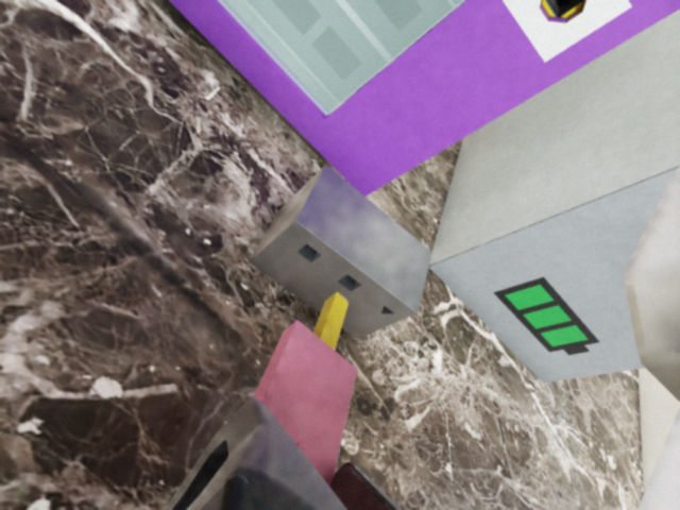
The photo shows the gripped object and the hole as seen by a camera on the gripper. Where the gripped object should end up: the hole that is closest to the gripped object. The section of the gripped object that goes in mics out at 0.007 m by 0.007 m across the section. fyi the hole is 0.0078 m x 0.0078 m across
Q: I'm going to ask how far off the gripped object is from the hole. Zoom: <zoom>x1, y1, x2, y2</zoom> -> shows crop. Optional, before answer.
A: <zoom>260, 240, 440, 420</zoom>
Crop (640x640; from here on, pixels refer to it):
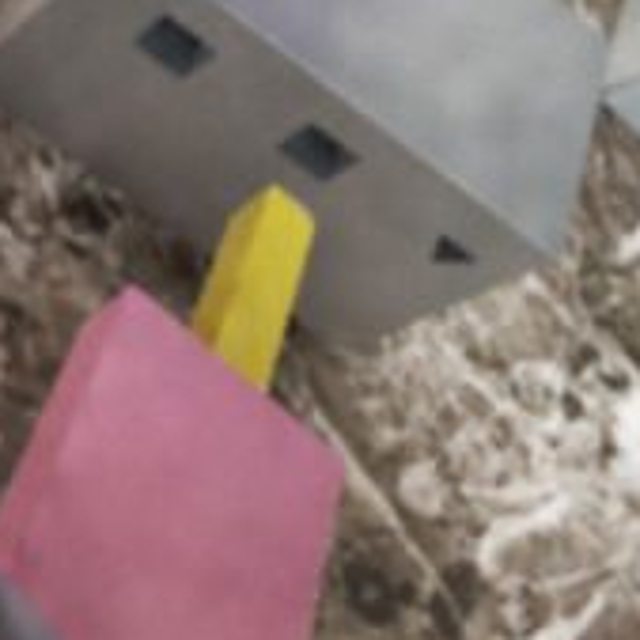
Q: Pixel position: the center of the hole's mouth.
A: x=317, y=153
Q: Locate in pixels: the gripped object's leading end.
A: x=276, y=207
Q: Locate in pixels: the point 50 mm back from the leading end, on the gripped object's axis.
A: x=167, y=538
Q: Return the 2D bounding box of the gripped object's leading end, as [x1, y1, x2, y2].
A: [241, 176, 313, 236]
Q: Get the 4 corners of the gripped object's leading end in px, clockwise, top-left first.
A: x=241, y=204, x=275, y=176, x=313, y=209, x=278, y=236
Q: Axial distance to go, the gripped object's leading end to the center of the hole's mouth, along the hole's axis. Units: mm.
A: 12.9 mm
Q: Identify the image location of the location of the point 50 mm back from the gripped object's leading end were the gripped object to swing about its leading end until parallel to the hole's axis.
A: x=112, y=621
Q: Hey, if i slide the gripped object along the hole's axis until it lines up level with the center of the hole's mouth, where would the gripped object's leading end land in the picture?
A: x=310, y=122
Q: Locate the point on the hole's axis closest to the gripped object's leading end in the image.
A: x=284, y=238
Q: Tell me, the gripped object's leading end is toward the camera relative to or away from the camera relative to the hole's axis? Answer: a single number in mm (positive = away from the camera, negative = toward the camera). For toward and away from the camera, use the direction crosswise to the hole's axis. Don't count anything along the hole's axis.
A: -5.3
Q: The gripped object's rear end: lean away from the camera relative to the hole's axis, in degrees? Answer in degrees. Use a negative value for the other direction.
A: -19
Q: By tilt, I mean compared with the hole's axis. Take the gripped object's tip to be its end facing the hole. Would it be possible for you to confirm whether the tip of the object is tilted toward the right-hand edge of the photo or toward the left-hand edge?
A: It is tilted toward the left-hand edge.
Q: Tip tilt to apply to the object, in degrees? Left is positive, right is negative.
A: -2°
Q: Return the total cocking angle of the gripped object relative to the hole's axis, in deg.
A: 19 degrees
